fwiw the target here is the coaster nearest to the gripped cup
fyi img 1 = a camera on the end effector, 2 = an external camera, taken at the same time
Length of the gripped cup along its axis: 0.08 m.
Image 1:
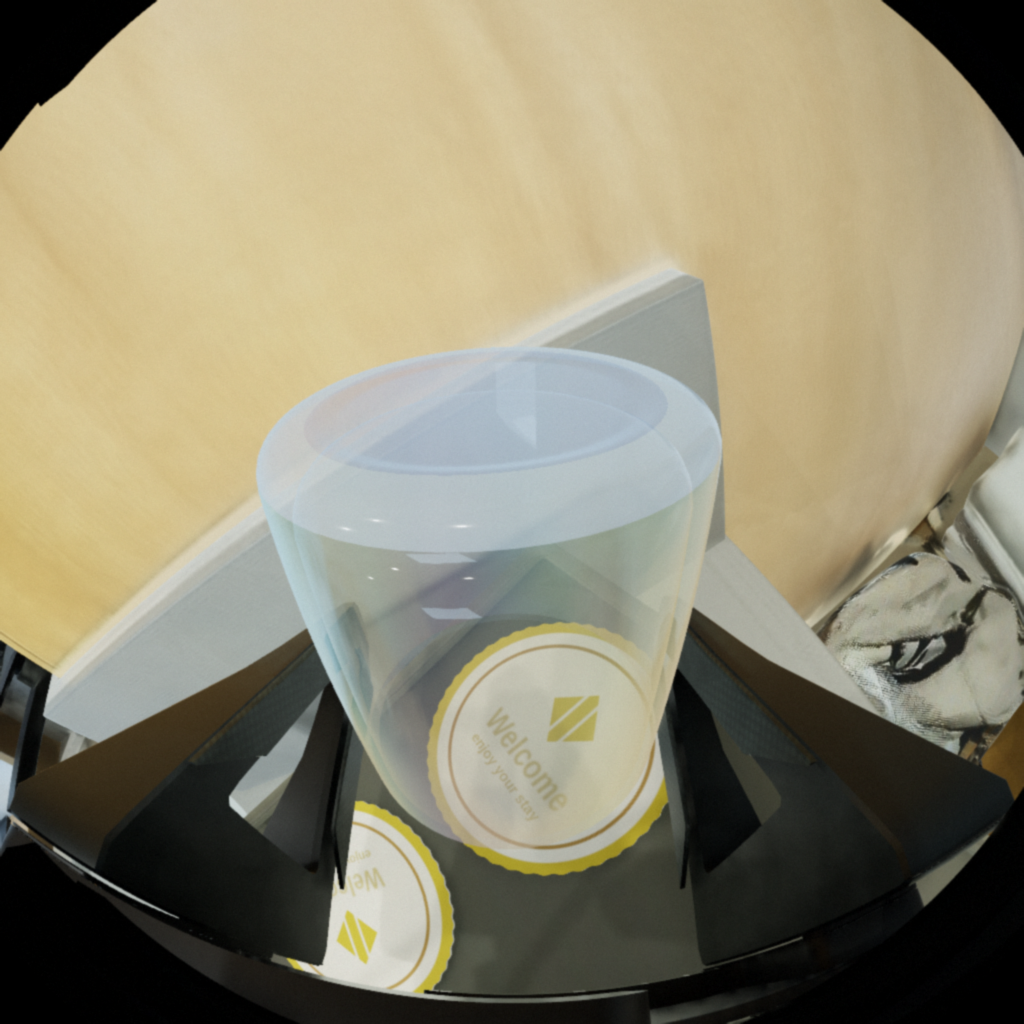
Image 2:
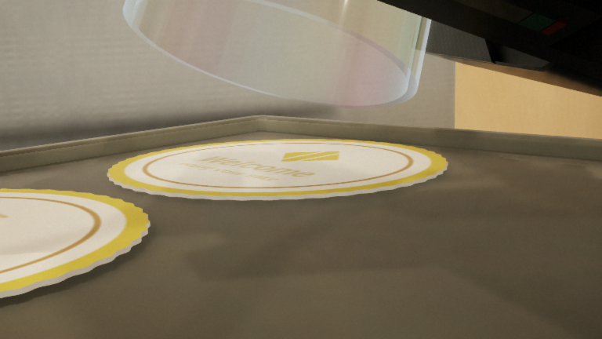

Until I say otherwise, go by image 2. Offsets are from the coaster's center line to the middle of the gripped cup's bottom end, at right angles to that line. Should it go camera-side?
Yes.
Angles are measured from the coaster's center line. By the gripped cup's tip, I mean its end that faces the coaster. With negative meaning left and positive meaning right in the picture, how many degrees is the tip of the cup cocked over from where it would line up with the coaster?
-16.3°
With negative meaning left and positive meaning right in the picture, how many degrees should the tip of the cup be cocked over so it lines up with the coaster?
16.3°
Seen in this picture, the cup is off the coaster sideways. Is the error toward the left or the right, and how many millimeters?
Toward the left, 1.3 mm
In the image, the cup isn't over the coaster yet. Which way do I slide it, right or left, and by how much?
Right, 1.3 mm
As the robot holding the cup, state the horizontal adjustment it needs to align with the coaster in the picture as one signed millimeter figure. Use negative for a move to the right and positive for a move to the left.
-1.3 mm
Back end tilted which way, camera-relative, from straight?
Away from the camera.
